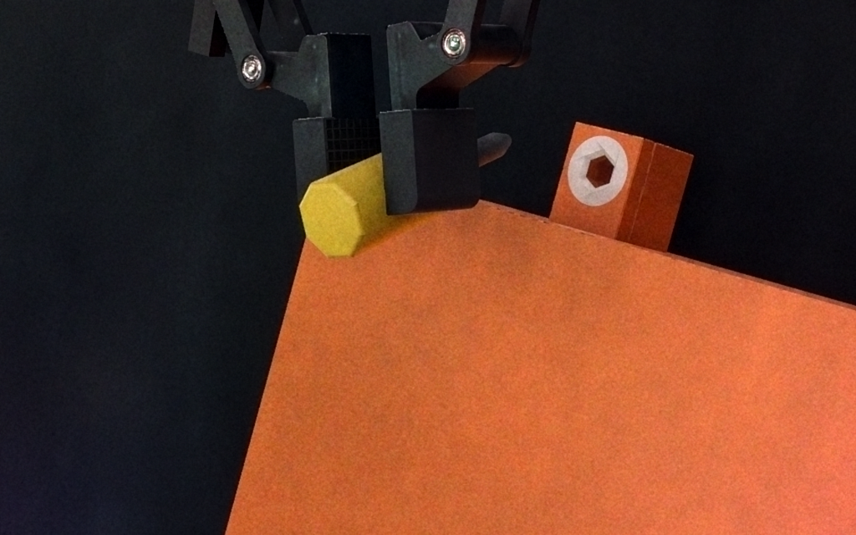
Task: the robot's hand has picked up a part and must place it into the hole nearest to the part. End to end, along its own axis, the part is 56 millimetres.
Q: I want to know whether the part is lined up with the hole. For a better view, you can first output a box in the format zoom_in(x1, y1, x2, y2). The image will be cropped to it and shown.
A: zoom_in(460, 110, 670, 320)
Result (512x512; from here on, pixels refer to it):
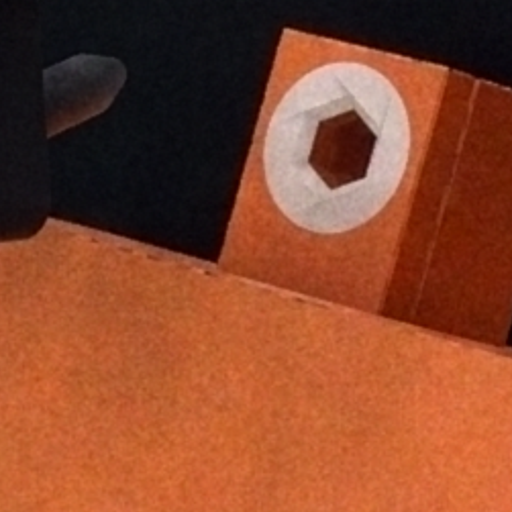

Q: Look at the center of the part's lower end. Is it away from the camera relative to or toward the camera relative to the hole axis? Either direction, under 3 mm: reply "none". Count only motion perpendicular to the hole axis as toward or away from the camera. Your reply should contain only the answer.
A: none

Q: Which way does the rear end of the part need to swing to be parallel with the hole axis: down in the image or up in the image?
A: Up

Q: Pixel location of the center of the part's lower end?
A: [116, 71]

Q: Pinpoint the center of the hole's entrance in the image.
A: [336, 147]

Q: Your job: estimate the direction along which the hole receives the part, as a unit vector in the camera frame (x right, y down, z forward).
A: [0.62, 0.13, 0.77]

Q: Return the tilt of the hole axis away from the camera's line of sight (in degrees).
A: 35

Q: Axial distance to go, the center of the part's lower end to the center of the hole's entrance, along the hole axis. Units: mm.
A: 30.6 mm

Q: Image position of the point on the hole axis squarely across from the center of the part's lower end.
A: [130, 83]

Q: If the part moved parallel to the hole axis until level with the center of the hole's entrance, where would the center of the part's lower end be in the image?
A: [322, 135]
